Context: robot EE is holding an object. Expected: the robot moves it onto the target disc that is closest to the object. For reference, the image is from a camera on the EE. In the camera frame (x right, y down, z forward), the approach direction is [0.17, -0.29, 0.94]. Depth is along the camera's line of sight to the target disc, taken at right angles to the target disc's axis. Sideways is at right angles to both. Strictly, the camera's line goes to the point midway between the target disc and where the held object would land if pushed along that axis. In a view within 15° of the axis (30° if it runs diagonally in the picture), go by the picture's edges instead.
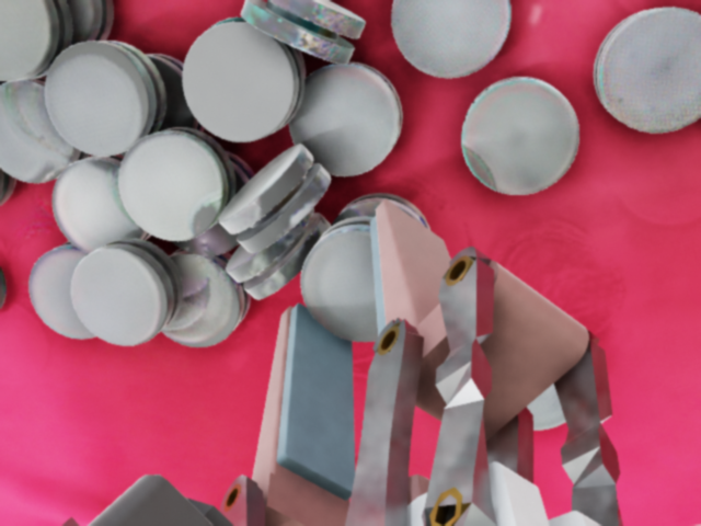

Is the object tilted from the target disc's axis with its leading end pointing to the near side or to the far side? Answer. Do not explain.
Near side

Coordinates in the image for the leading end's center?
(367, 271)

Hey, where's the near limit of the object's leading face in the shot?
(392, 222)

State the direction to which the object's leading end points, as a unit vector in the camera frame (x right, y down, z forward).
[0.18, -0.35, 0.92]

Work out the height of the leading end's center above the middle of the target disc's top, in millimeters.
18.4 mm

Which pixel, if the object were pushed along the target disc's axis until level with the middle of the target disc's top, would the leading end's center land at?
(376, 253)
